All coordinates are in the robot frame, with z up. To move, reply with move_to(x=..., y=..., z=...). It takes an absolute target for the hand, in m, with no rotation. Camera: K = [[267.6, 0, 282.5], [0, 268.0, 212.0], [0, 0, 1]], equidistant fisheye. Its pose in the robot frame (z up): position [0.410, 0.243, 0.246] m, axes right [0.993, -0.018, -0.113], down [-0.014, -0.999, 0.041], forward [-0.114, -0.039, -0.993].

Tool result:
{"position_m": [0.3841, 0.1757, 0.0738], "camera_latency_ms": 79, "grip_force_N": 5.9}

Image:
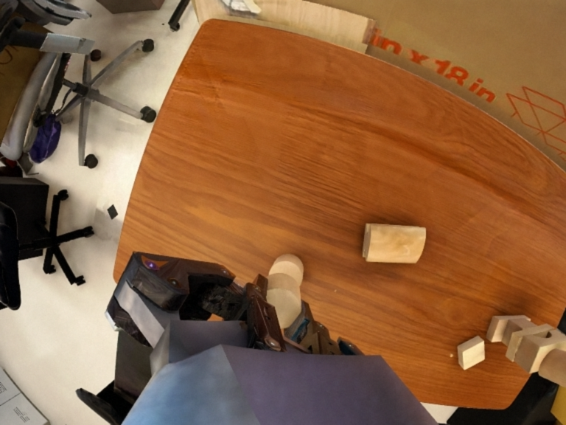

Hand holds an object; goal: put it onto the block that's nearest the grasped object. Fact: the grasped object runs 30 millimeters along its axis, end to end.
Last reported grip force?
5.9 N
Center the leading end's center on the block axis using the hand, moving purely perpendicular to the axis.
move_to(x=0.3845, y=0.1757, z=0.0738)
